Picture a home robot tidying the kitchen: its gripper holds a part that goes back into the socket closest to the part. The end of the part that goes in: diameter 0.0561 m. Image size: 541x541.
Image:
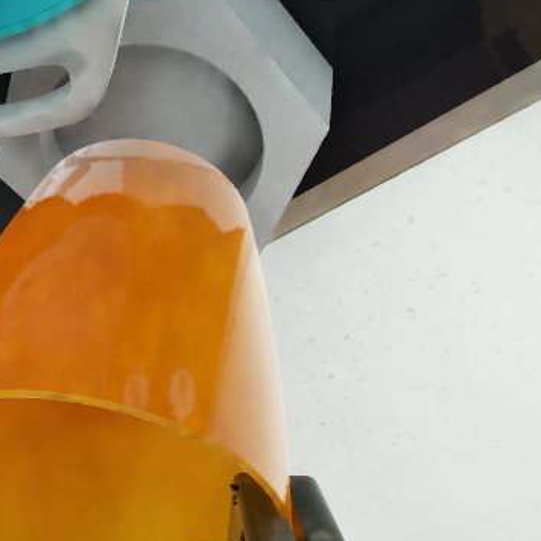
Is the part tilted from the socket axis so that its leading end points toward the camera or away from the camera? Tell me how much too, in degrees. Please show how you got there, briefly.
Leading end at (142, 226)
50 mm back along its center line: (103, 396)
If it were straight, that would be at (101, 384)
The difference has a component of 12.3 px away from the camera
At about 3.21 px/mm, that's 12.3 / 3.21 = 3.8 mm
Its back end leans asin(3.8 / 50) = 4° that way, so its leading end points toward the camera
=> 4° toward
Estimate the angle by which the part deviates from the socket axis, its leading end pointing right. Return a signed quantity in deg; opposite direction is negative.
-1
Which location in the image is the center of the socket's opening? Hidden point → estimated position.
(149, 152)
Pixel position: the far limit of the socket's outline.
(127, 237)
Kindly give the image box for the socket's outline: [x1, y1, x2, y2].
[40, 43, 263, 241]
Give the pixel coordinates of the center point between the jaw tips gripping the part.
(267, 521)
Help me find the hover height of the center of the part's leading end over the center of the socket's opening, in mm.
28.5
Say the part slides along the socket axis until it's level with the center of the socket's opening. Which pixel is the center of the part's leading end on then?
(160, 155)
